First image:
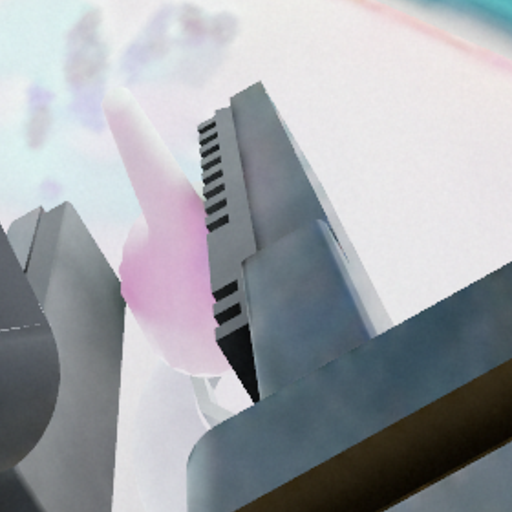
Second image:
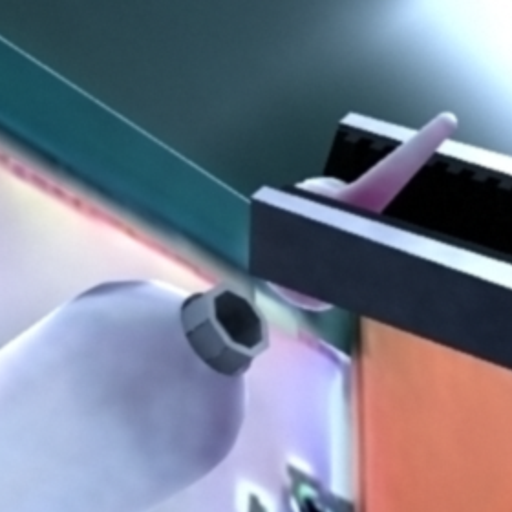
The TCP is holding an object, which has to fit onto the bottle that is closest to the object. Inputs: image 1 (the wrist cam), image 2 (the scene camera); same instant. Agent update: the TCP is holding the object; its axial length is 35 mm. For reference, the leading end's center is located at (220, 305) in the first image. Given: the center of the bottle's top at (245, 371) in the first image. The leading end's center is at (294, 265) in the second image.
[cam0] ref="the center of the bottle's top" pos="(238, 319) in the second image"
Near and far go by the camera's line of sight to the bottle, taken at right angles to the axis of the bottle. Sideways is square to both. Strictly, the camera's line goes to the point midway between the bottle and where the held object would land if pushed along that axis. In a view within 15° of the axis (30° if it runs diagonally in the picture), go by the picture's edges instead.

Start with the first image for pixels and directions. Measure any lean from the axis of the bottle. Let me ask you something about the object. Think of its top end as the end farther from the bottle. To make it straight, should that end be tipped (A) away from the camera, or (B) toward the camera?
B
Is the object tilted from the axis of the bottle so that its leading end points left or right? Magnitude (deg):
1° right
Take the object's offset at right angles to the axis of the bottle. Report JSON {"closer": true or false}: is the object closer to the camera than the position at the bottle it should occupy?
{"closer": false}
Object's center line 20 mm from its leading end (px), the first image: (161, 196)
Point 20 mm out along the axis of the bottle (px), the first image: (205, 294)
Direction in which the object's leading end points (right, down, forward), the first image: [0.28, 0.65, 0.70]
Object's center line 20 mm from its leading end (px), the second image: (380, 183)
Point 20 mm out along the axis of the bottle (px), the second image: (332, 253)
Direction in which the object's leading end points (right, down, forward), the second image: [-0.67, 0.55, 0.50]
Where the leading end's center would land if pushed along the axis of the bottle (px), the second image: (233, 308)
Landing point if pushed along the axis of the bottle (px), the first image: (246, 355)
